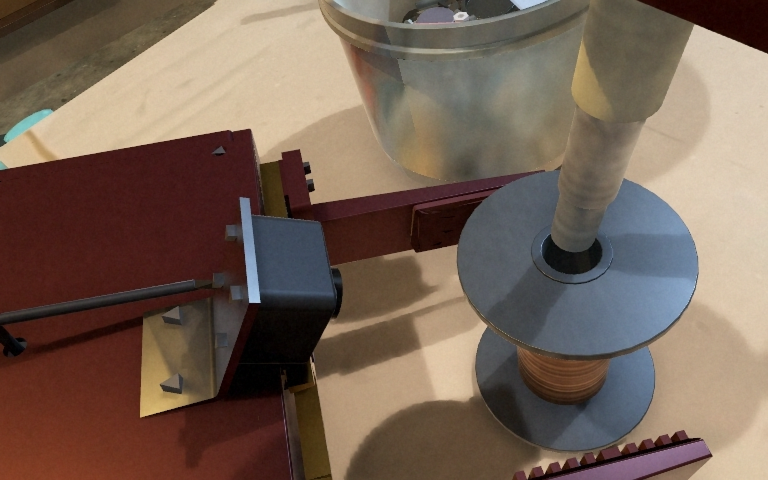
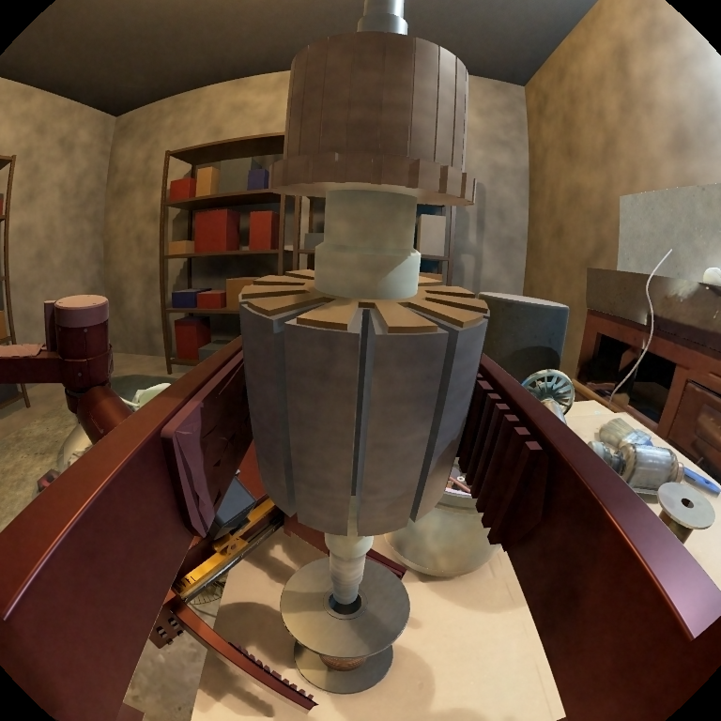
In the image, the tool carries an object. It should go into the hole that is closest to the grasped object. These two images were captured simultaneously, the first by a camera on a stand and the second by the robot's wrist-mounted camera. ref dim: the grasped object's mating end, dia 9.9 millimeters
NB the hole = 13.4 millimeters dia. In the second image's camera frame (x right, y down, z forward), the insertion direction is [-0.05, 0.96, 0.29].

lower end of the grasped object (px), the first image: (572, 236)
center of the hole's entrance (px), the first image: (571, 250)
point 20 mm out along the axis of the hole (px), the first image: (575, 195)
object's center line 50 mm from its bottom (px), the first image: (624, 67)
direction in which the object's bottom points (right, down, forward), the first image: [0.10, 0.54, 0.83]
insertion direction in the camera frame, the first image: [0.20, 0.61, 0.77]
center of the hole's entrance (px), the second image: (345, 601)
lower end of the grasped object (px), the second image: (345, 594)
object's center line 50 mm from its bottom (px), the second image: (349, 529)
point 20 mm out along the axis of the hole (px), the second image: (346, 576)
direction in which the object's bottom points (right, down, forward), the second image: [-0.06, 0.91, 0.42]
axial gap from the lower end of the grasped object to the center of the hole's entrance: 5.6 mm
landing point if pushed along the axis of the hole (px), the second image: (344, 601)
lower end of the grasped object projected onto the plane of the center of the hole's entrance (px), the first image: (570, 250)
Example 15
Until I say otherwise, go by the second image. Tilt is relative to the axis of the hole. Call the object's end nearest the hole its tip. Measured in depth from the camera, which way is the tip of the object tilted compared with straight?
Away from the camera
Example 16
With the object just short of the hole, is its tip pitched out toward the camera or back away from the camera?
Back away from the camera
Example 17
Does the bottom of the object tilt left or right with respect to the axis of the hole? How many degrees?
left, 0.8 degrees
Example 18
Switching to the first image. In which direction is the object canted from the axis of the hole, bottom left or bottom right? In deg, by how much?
left, 6.8 degrees
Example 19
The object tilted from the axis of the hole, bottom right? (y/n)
no
